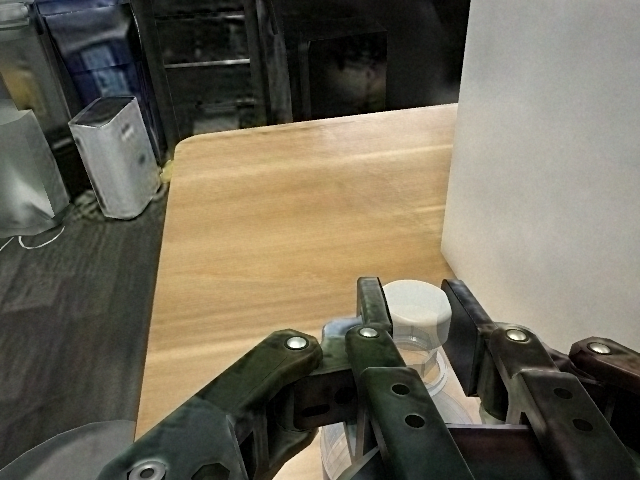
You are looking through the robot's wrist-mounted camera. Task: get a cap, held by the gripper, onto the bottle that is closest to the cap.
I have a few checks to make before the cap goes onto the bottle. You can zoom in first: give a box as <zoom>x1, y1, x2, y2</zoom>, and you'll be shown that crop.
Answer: <zoom>350, 280, 470, 400</zoom>
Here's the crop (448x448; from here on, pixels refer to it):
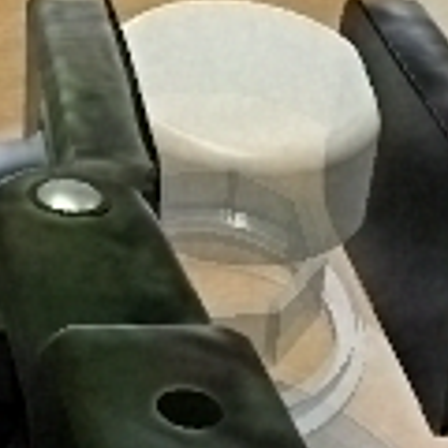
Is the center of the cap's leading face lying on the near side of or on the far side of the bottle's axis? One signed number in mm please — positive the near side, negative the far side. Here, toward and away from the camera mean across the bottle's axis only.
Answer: -0.3
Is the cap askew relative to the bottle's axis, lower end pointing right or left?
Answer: left
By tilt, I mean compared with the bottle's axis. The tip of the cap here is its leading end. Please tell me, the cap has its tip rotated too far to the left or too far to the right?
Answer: Too far to the left.
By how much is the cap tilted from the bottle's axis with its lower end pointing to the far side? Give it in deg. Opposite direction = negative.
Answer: -9
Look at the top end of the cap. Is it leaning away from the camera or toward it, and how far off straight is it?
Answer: Away from the camera, 9 degrees
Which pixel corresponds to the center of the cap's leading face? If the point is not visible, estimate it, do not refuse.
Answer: [226, 173]
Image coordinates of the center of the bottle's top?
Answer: [216, 234]
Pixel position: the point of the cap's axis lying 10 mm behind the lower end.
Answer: [239, 81]
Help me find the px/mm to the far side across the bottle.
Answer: 8.1
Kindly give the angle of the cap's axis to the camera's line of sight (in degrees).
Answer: 53 deg
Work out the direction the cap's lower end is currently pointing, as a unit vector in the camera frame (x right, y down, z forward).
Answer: [-0.02, 0.89, 0.46]
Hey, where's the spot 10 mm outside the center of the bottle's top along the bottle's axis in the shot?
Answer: [222, 158]
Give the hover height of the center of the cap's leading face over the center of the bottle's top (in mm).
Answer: 8.0 mm
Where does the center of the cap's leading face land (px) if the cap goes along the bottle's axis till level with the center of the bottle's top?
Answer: [221, 233]
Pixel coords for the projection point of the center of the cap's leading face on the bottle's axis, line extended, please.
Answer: [221, 174]
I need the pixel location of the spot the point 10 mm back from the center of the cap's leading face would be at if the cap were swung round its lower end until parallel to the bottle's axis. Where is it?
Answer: [233, 92]
